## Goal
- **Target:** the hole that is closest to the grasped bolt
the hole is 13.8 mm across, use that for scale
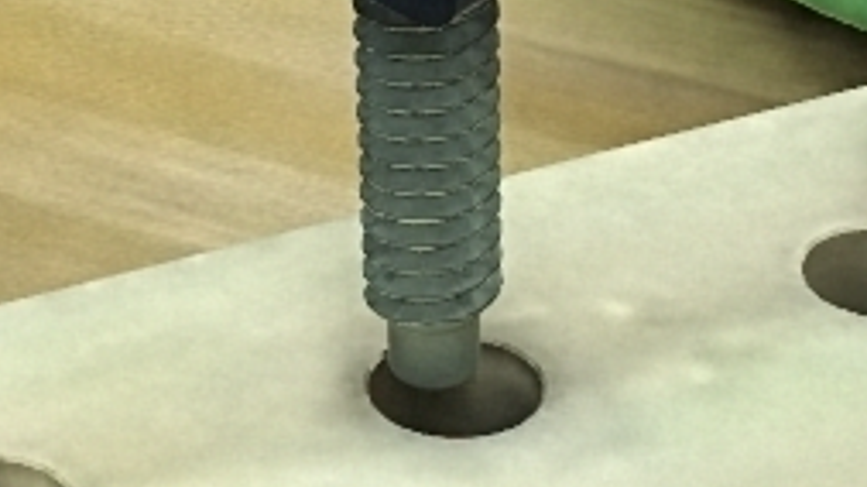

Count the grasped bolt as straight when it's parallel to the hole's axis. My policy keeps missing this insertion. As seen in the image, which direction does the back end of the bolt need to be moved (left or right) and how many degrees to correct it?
Right, 2 degrees

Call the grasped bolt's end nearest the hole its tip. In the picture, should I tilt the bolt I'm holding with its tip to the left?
Yes

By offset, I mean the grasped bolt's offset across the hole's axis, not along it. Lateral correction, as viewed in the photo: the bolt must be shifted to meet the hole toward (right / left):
Right

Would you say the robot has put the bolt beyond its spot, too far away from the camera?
Yes

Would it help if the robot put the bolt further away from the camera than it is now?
No

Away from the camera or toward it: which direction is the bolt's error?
Away from the camera.
